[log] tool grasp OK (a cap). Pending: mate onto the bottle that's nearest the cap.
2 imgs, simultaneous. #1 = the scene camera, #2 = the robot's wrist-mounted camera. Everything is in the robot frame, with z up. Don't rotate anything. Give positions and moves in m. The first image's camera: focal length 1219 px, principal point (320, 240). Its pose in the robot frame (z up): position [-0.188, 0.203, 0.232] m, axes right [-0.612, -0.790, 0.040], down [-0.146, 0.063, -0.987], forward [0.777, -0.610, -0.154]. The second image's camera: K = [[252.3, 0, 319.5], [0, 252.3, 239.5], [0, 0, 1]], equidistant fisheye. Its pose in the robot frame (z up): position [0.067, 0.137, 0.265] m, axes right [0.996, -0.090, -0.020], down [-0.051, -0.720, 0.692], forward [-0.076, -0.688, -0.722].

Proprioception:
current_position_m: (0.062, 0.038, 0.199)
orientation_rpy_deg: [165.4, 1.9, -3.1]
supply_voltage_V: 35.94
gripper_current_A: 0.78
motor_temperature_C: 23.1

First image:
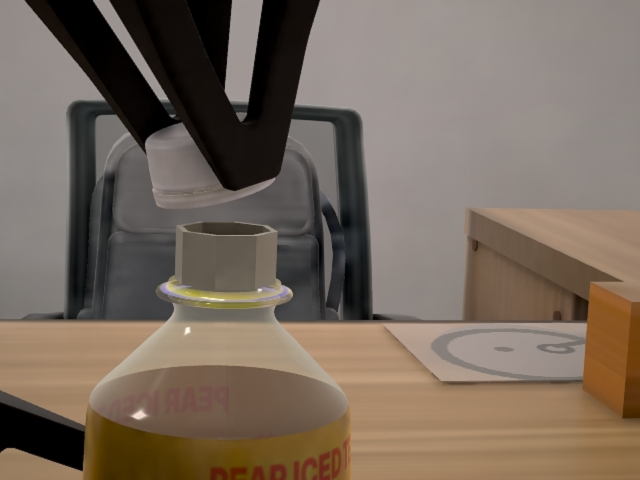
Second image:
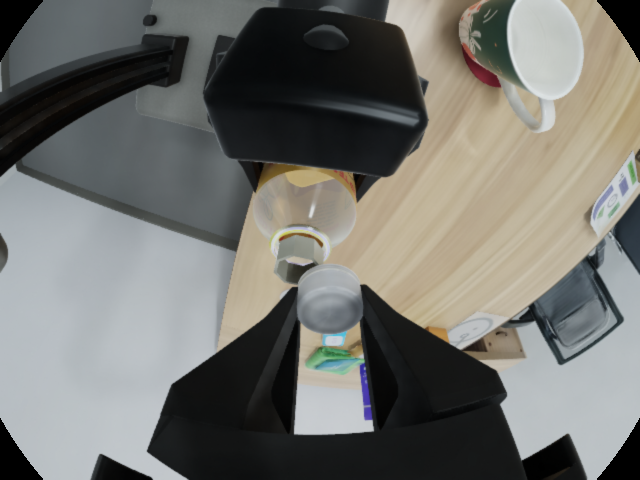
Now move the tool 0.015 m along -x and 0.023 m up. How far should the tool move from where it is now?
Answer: (-0.015, 0.000, 0.023)
